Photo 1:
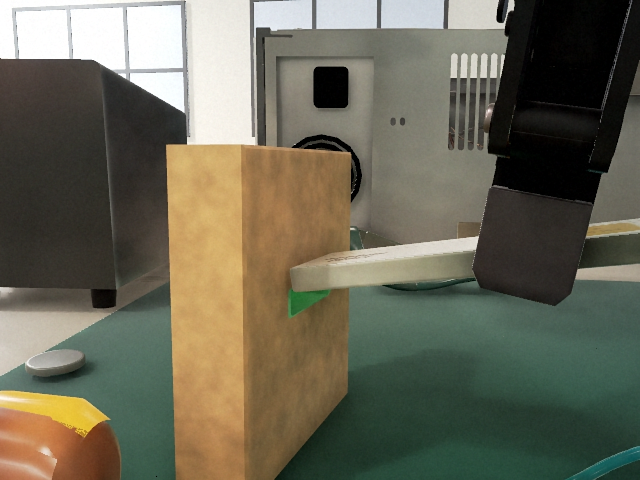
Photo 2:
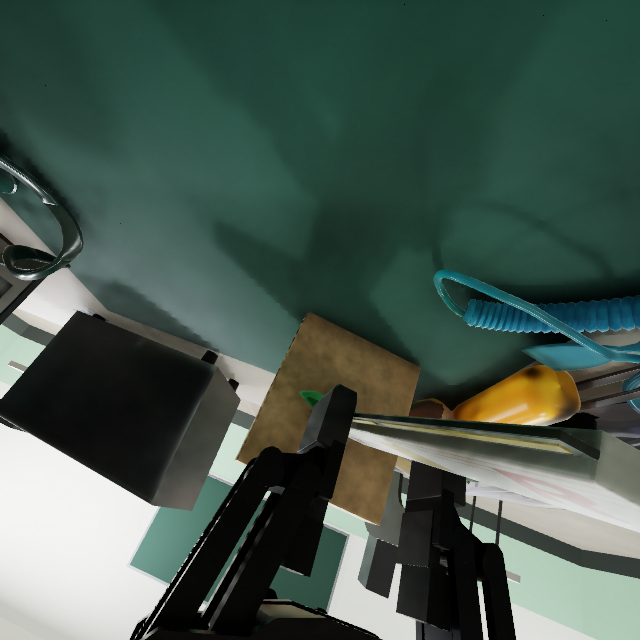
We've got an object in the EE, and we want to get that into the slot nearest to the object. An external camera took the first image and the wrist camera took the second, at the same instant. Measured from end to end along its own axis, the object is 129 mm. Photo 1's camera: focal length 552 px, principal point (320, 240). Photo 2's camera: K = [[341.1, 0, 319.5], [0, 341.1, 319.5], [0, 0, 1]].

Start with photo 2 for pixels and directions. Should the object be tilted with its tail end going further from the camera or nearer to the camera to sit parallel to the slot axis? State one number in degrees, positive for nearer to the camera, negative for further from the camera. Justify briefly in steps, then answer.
Leading end at (338, 425)
50 mm back along its center line: (381, 433)
If it were straight, that would be at (385, 406)
The difference has a component of 14.1 px nearer to the camera
At about 2.68 px/mm, that's 14.1 / 2.68 = 5.3 mm
Its tail end leans asin(5.3 / 50) = 6° that way, so its leading end points further from the camera
Answer: -6

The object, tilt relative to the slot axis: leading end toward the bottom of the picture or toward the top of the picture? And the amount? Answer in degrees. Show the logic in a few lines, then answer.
Leading end at (338, 425)
50 mm back along its center line: (381, 433)
If it were straight, that would be at (385, 406)
The difference has a component of 22.9 px toward the bottom of the picture
At about 3.17 px/mm, that's 22.9 / 3.17 = 7.2 mm
Its tail end leans asin(7.2 / 50) = 8° that way, so its leading end points toward the top of the picture
Answer: Up, 8 degrees
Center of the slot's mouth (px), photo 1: (314, 290)
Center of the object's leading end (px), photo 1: (316, 269)
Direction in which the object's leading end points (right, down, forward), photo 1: [-0.90, 0.11, 0.41]
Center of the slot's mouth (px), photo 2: (331, 407)
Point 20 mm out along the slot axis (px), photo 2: (345, 399)
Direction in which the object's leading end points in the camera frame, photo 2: [-0.23, 0.23, 0.94]
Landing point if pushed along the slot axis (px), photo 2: (336, 425)
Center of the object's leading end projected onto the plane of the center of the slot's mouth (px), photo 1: (307, 269)

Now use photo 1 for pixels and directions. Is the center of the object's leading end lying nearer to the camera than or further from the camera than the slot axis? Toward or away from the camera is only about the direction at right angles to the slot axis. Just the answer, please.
Nearer

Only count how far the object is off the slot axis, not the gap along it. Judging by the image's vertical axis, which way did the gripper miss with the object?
Up
